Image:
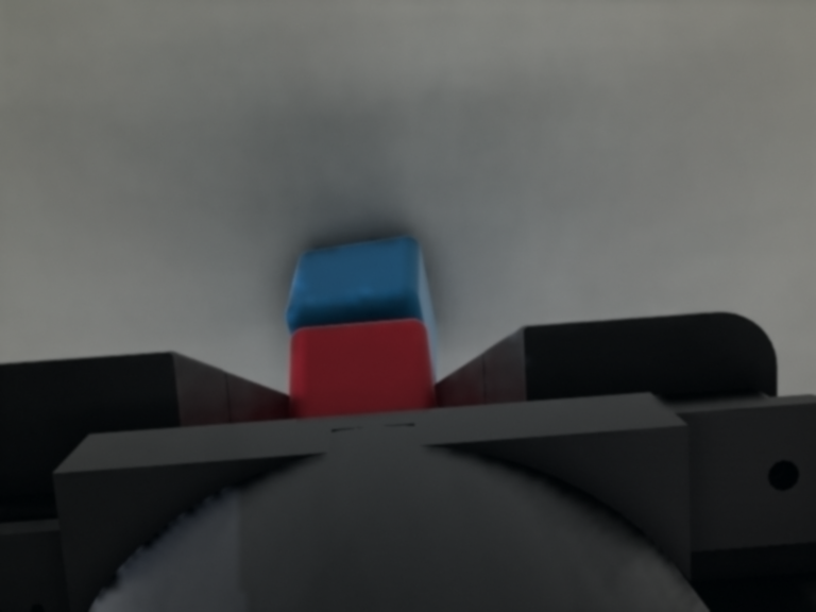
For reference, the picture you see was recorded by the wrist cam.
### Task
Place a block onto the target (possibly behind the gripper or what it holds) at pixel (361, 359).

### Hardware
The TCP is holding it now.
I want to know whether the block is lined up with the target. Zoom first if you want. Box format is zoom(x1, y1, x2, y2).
zoom(200, 160, 490, 450)
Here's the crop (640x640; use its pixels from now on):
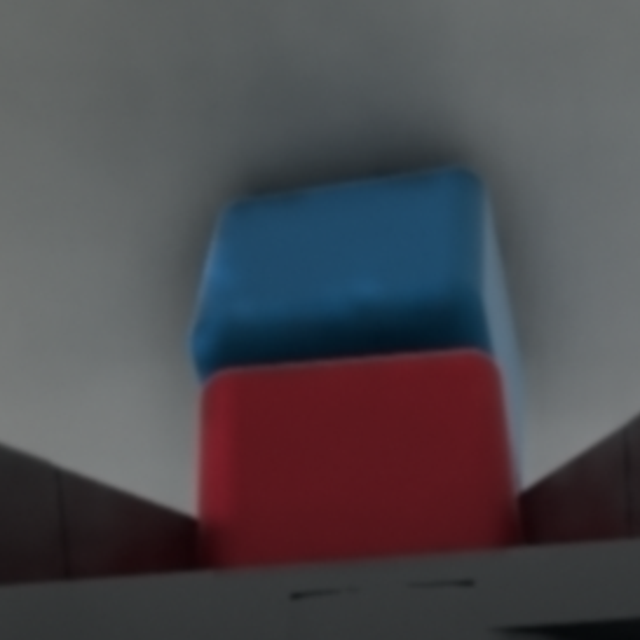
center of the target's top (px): (357, 438)
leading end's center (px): (359, 457)
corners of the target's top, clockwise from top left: (185, 341), (472, 300), (520, 529), (250, 565)
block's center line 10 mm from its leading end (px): (364, 543)
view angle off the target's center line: 35 degrees
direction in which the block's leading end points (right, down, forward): [-0.07, -0.66, 0.74]
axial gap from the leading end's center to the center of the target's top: 5.5 mm
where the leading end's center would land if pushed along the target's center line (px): (363, 422)
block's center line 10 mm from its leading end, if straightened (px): (352, 527)

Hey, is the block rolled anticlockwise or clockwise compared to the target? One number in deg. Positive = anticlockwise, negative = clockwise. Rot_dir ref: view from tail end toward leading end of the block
-8

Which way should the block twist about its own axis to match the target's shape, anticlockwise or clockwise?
anticlockwise

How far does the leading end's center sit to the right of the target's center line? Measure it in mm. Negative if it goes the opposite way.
0.4

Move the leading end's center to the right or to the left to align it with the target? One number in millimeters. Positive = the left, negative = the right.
0.4

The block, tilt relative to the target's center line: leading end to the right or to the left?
left

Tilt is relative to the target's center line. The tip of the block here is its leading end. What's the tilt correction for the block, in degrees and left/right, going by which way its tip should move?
7° right

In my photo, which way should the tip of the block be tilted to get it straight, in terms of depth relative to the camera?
Away from the camera

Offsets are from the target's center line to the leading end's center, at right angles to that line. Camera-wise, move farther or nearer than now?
Farther

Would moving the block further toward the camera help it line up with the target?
No
